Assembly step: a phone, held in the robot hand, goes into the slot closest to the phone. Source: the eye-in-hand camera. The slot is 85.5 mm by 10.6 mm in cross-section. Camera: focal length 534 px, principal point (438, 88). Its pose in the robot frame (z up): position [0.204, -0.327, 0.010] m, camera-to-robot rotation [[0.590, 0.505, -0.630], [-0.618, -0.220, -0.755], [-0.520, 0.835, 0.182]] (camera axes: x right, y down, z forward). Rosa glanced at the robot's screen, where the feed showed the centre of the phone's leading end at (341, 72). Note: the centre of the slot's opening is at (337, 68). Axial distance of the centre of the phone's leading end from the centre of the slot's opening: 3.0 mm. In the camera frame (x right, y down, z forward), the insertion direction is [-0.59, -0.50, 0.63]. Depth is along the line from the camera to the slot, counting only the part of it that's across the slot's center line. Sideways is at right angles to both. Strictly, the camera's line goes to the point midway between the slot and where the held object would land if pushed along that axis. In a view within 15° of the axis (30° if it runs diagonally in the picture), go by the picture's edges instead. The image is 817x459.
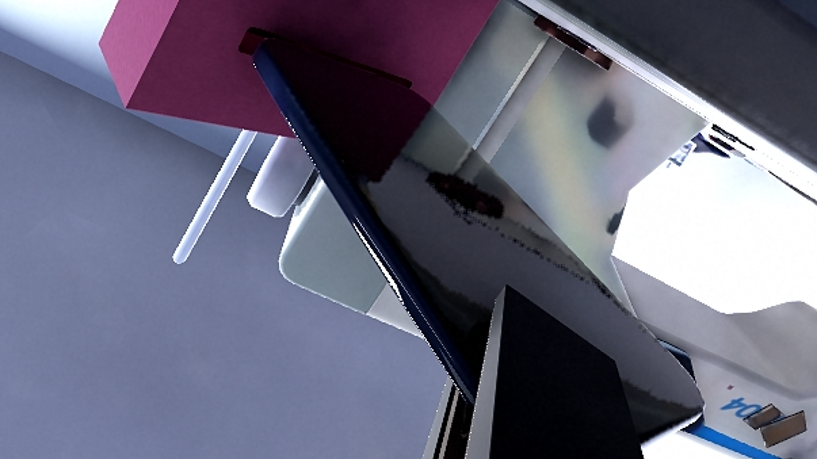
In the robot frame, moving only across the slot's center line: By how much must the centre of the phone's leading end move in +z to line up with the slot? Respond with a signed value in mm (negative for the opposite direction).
0.3

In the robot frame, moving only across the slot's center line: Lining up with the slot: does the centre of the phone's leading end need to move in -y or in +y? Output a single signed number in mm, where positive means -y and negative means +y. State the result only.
-0.1

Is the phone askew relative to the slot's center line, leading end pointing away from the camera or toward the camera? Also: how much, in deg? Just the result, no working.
4° away

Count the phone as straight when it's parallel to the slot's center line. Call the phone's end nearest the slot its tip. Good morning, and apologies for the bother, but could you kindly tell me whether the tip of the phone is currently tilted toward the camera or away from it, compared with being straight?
Away

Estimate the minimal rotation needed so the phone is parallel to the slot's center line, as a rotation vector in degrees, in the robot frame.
[0, 1, -5]

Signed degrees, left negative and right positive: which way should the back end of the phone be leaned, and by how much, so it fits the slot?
+3°

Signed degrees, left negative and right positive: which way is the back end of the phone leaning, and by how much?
-3°

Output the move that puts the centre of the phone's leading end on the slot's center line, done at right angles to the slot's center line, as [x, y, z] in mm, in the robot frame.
[0.0, 0.1, 0.3]

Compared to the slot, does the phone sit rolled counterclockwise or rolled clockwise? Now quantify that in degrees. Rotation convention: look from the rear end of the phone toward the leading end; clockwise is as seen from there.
0°
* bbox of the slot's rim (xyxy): [236, 25, 413, 100]
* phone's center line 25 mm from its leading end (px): (369, 104)
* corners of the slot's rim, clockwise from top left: (249, 25), (413, 81), (402, 100), (236, 51)
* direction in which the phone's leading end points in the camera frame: [-0.53, -0.50, 0.69]
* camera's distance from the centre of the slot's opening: 22.0 cm
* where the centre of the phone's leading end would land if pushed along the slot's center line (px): (338, 68)
